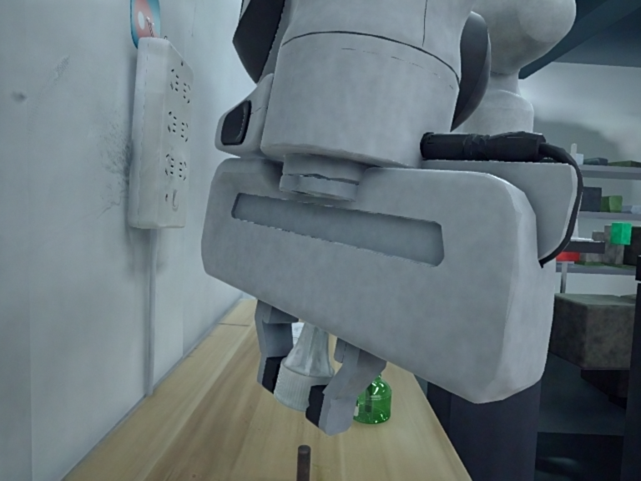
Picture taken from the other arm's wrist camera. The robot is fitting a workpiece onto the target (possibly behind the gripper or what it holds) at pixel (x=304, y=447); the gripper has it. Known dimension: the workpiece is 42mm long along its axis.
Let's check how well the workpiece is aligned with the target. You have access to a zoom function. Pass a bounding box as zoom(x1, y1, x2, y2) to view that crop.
zoom(230, 300, 390, 460)
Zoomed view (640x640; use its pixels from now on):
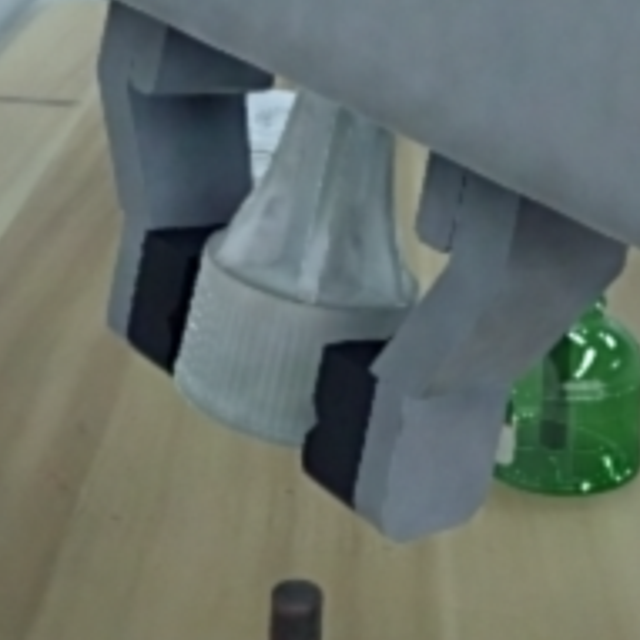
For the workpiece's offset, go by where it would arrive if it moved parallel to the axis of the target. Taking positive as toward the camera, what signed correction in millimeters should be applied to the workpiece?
-3.9 mm
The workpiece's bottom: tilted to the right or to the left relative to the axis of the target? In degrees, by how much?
9.0° left
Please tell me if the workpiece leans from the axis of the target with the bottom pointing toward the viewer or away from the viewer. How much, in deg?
1.0° toward
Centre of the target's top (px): [297, 591]
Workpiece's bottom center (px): [286, 396]
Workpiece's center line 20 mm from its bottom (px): [318, 243]
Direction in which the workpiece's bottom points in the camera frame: [-0.20, 0.98, 0.03]
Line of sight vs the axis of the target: 60.4°
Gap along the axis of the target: 27.5 mm
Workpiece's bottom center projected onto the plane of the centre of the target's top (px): [276, 607]
